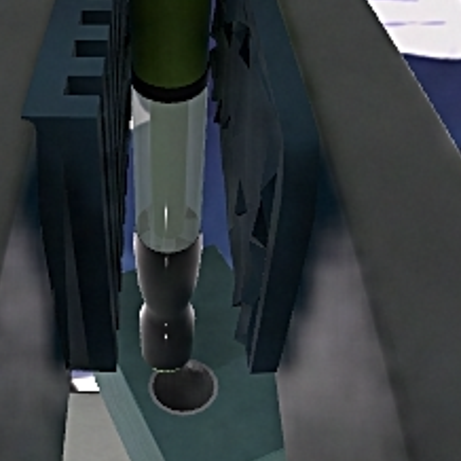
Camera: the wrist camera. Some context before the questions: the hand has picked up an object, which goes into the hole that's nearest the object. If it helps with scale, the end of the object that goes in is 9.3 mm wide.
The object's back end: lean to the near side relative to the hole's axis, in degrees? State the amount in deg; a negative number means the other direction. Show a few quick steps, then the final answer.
Leading end at [166, 352]
50 mm back along its center line: [168, 182]
If it were straight, that would be at [167, 147]
The difference has a component of 32.5 px to the near side
At about 4.75 px/mm, that's 32.5 / 4.75 = 6.8 mm
Its back end leans asin(6.8 / 50) = 8° that way, so its leading end points to the far side
=> 8

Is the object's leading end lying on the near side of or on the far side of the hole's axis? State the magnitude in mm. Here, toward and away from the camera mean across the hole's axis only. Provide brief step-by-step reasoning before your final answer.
Leading end at [166, 352], hole at [183, 386]
Gap along the axis ≈ 8.0 mm
Pushed straight in, it lands at [166, 374]
Its miss has a component of 11.1 px to the far side
Scale that way ≈ 4.21 px/mm
Offset = 11.1 / 4.21 = 2.6 mm
=> far side, 2.6 mm

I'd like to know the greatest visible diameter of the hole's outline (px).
61 px

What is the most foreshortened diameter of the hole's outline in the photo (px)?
50 px

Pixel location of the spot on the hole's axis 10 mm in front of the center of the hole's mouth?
[184, 358]
